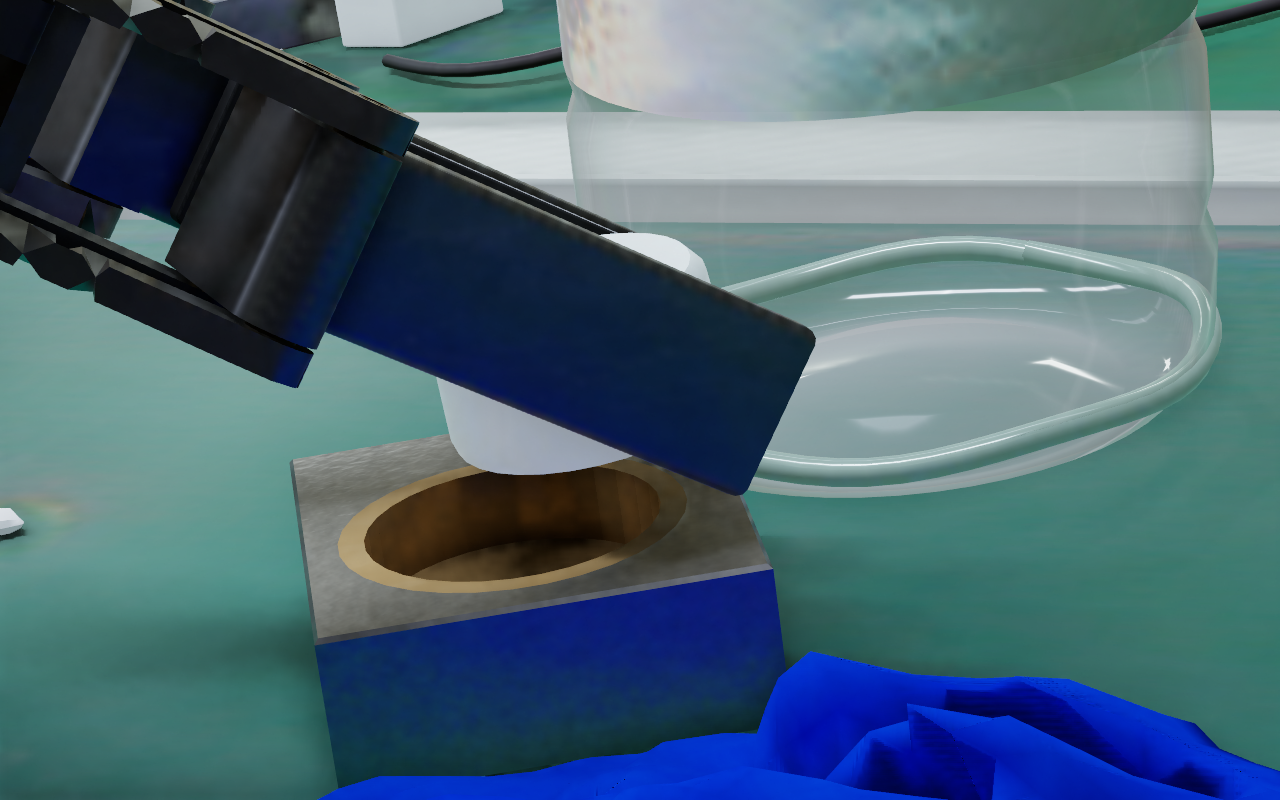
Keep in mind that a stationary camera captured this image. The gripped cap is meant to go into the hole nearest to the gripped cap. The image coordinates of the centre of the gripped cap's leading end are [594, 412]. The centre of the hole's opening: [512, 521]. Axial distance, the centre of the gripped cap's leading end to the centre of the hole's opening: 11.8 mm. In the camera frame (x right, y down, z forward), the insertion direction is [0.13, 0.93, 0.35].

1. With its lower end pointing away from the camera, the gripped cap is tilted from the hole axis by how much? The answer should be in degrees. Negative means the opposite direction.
+0.9

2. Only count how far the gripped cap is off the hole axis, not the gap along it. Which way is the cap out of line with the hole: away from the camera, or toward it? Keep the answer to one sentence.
It is out of line away from the camera.

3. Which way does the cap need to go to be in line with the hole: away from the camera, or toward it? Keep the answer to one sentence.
It needs to go toward the camera.
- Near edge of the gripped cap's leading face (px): [604, 465]
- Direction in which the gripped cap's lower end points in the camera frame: [0.23, 0.90, 0.36]
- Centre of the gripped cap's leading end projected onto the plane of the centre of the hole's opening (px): [607, 500]
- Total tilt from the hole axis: 6.3 deg
